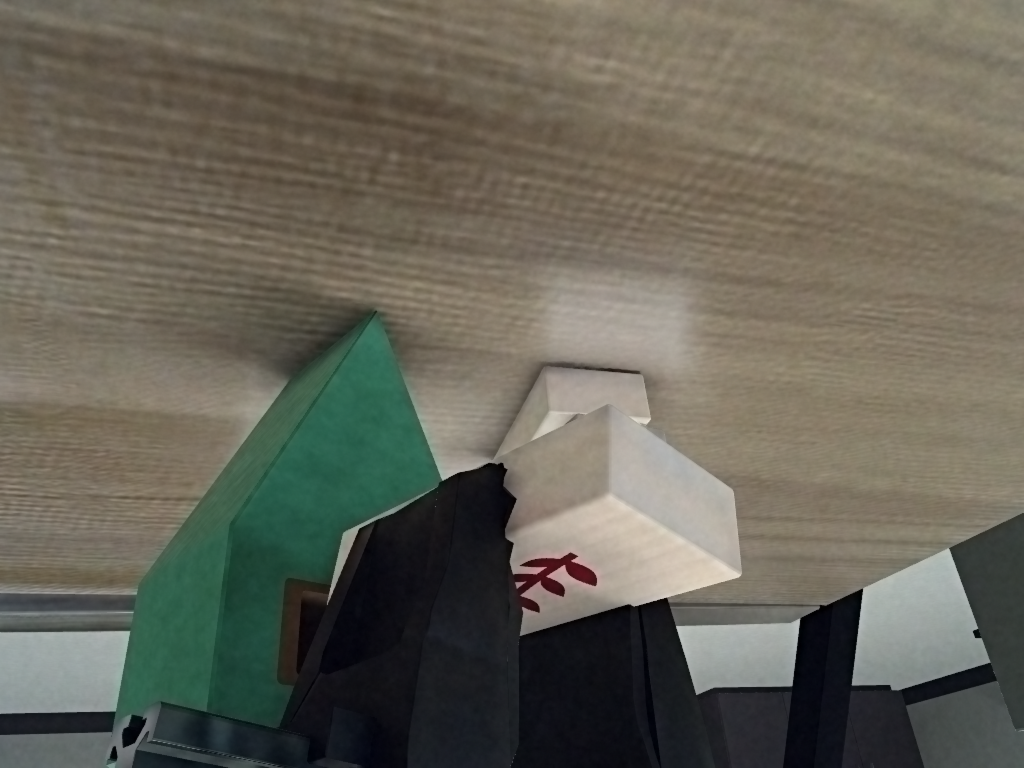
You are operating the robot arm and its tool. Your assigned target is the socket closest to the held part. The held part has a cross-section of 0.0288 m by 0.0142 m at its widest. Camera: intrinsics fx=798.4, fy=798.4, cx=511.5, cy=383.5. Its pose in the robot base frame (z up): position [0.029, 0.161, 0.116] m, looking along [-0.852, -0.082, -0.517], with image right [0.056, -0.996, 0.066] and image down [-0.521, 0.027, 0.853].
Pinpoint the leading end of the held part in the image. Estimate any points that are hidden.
[400, 595]
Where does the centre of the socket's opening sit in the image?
[368, 641]
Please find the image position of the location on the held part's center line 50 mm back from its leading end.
[616, 514]
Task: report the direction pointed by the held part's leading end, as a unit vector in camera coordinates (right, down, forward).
[-0.70, 0.39, 0.60]
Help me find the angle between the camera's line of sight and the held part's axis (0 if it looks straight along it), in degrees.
40°
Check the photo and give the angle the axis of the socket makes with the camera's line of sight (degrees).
37°
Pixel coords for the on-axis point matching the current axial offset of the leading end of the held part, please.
[413, 623]
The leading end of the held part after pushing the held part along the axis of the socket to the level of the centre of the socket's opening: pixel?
[355, 614]
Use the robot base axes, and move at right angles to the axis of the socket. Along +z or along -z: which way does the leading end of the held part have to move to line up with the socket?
+z
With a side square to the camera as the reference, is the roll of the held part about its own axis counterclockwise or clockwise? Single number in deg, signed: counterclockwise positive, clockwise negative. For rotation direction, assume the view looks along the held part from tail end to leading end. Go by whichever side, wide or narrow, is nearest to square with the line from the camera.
-35
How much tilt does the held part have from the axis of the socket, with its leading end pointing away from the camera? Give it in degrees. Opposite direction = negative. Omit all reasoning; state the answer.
0
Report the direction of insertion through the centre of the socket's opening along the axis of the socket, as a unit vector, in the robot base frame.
[-0.77, 0.64, 0.00]
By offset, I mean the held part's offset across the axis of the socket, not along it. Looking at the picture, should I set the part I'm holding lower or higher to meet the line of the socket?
lower
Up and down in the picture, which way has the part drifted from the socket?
Up
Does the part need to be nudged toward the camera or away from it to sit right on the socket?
Away from it
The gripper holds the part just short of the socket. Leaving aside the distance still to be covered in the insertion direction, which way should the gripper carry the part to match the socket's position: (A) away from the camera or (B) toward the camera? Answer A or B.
A
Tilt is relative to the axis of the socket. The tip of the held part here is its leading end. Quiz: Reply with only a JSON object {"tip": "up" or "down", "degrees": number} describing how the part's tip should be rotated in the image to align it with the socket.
{"tip": "down", "degrees": 2}
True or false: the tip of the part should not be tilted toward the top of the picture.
True
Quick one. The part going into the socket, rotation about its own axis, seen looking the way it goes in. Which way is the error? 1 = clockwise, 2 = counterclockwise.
1
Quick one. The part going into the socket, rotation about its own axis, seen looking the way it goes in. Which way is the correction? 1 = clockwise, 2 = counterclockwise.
2
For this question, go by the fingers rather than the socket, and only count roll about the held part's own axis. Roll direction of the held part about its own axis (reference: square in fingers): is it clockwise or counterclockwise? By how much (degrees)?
Clockwise, 2°
